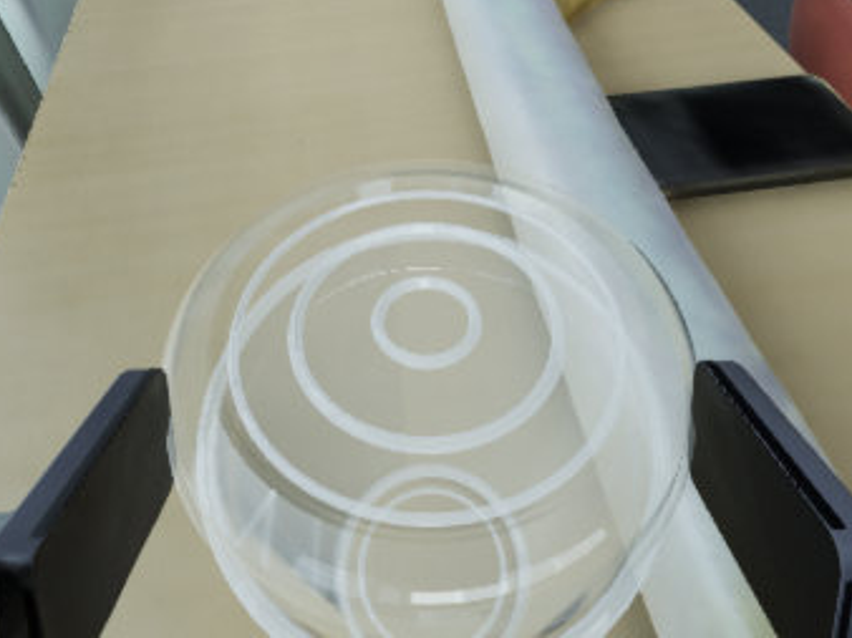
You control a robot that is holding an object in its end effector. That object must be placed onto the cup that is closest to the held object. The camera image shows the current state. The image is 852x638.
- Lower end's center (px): [427, 346]
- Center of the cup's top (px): [431, 401]
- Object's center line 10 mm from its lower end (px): [426, 312]
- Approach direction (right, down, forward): [0.02, 0.72, 0.70]
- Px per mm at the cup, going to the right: 5.0
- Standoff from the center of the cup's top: 13.7 mm
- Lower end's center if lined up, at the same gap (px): [431, 368]
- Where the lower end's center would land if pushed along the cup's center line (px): [427, 380]
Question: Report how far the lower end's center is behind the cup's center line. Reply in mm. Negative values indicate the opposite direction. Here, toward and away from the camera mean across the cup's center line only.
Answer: +4.4
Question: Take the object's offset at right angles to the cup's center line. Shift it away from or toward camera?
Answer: Toward
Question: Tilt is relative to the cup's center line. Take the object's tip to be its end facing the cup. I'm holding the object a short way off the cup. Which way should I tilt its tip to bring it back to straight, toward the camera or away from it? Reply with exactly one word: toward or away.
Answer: away
